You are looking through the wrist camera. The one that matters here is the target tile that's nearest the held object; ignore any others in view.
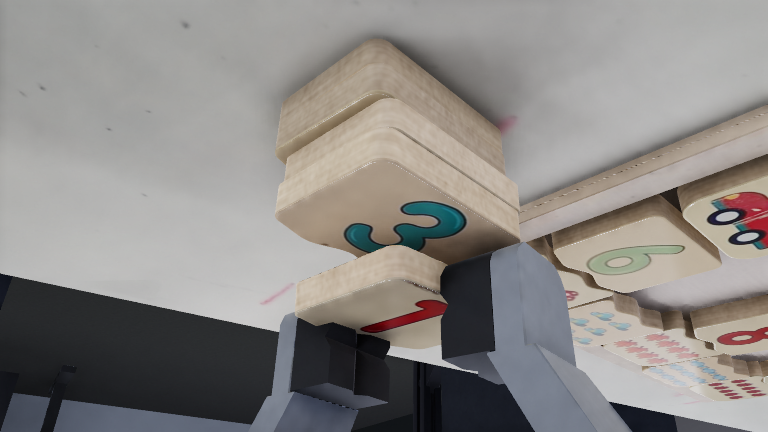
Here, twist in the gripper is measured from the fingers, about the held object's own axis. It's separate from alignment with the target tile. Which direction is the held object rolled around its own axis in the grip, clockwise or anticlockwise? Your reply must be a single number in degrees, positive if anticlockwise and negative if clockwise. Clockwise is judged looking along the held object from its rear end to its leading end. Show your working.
Across its leading end, its midline runs from [353, 308] to [464, 271]
Square in the fingers, that would run from [349, 307] to [468, 273]
So it's rolled about 5° anticlockwise
So: +5
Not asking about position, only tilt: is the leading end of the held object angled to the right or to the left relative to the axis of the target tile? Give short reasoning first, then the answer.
Leading end at [404, 291]
10 mm back along its center line: [406, 343]
If it were straight, that would be at [404, 342]
The difference has a component of 2.5 px to the right
At about 5.49 px/mm, that's 2.5 / 5.49 = 0.5 mm
Its rear end leans asin(0.5 / 10) = 3° that way, so its leading end points to the left
So: Left
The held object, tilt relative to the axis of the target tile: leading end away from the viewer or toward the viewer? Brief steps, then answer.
If it were straight, the held object would be seen about 68° from end-on
It's seen about 70° from end-on
Its rear end leans 70 - 68 = 2° away from the viewer, so its leading end points toward the viewer
So: Toward
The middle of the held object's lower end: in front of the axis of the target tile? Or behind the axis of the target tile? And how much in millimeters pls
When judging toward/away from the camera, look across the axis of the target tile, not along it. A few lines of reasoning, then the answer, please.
Leading end at [404, 291], target tile at [397, 233]
Gap along the axis ≈ 3.6 mm
Pushed straight on, it lands at [405, 274]
Its miss has a component of 40.8 px away from the viewer
Scale that way ≈ 2.42 px/mm
Offset = 40.8 / 2.42 = 16.9 mm
So: 16.9 mm behind
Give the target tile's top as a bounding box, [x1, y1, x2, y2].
[279, 162, 517, 280]
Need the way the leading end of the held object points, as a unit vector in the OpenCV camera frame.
[-0.02, -0.89, 0.46]
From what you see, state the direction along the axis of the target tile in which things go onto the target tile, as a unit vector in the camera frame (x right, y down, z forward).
[0.03, -0.87, 0.49]
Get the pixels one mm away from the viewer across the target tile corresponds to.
2.8
